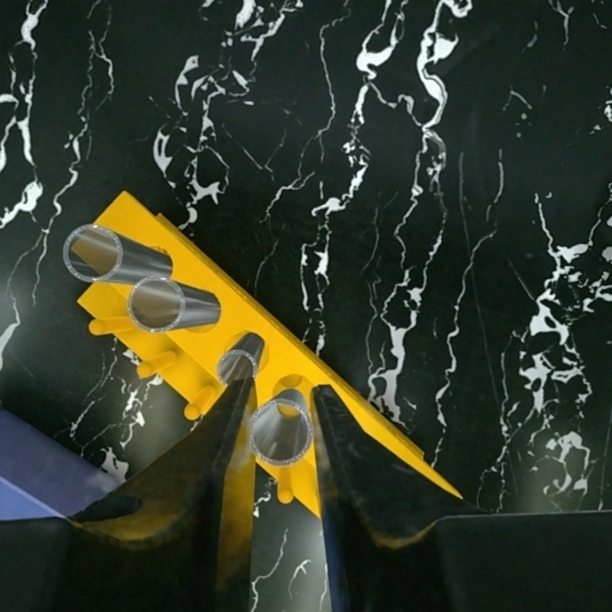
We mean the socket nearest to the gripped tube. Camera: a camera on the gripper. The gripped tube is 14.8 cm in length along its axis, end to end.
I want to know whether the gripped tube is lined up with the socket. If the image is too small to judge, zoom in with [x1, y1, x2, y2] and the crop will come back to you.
[230, 340, 350, 460]
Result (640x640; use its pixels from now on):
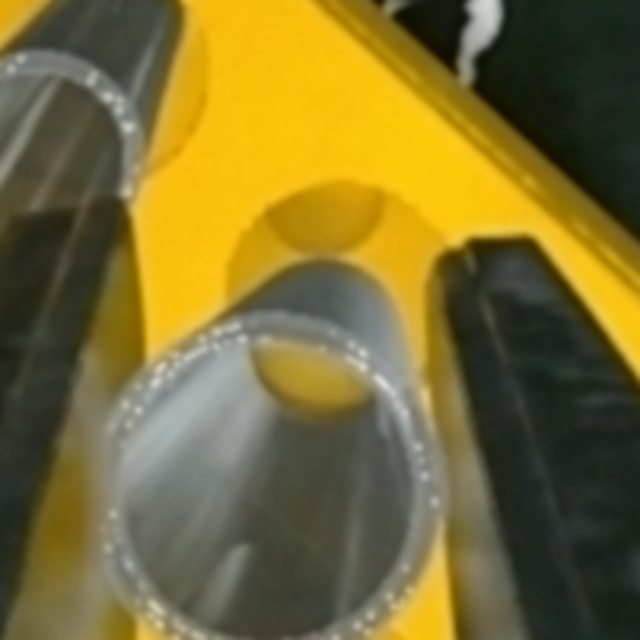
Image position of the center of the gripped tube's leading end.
x=323, y=338
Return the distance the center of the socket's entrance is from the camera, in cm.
28.1 cm
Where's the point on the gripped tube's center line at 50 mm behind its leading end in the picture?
x=312, y=368
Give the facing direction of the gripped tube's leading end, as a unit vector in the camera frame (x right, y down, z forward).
[-0.01, 0.13, 0.99]
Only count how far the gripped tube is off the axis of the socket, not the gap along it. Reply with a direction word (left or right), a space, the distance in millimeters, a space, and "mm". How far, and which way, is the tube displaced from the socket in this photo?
left 1.7 mm
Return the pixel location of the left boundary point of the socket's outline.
x=222, y=301
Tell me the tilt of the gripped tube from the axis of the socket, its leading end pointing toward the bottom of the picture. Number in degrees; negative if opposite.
7.4
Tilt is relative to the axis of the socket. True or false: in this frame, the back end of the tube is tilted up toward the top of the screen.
True
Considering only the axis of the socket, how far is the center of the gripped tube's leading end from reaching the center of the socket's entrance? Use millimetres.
Can't tell exactly when looking along the axis: roughly 0 to 21 mm. A look from the side would settle it.
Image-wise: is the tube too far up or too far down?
Too far down
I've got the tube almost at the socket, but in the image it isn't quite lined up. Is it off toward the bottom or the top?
bottom
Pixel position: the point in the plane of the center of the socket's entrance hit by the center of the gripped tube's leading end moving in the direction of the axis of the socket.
x=323, y=334
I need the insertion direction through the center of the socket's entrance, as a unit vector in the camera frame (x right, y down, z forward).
[-0.05, 0.00, 1.00]
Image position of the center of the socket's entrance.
x=341, y=300
